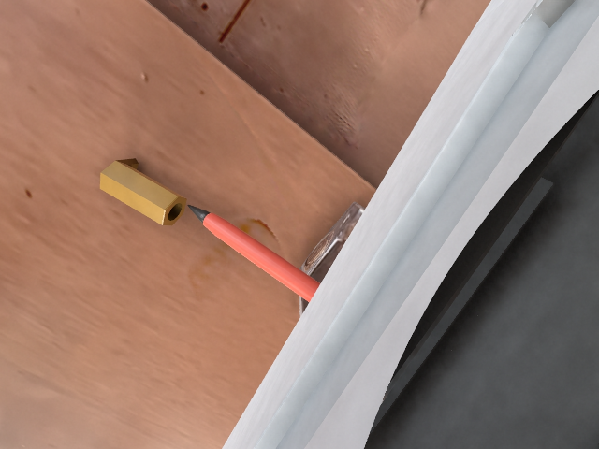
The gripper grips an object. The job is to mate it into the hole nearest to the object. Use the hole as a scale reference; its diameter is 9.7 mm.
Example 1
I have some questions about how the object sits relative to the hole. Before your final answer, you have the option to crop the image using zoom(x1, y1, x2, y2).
zoom(130, 150, 250, 270)
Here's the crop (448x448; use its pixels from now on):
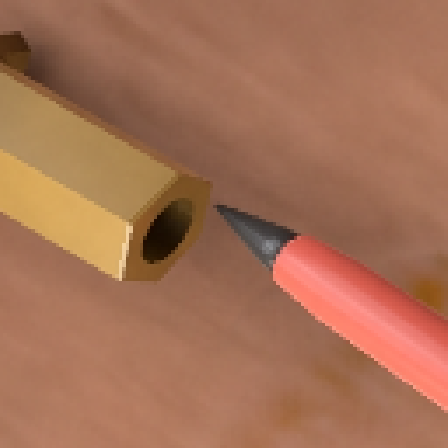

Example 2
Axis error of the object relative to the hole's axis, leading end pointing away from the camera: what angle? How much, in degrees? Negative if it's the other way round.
+10

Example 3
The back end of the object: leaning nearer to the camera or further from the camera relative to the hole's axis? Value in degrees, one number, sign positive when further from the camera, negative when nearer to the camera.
-10

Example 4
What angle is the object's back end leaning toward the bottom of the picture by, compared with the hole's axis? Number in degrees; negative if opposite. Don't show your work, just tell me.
+4

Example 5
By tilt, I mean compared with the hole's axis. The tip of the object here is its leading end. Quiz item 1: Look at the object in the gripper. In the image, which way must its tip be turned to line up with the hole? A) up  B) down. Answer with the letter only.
B

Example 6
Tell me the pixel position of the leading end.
[216, 205]

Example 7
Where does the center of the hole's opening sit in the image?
[168, 230]

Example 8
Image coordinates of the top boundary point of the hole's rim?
[189, 199]

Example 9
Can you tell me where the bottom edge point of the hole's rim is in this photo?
[147, 263]

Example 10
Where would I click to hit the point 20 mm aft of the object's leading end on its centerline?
[329, 283]

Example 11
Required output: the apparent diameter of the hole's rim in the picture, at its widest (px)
77

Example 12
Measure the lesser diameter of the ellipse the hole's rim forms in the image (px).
35

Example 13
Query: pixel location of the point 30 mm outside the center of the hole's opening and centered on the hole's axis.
[365, 344]

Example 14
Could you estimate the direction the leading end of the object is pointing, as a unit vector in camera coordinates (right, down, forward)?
[-0.82, -0.51, 0.27]

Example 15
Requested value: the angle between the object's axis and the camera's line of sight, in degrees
55

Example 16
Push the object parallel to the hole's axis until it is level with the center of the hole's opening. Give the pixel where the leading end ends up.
[197, 194]

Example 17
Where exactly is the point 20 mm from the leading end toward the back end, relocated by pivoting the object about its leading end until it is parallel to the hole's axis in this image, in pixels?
[345, 279]
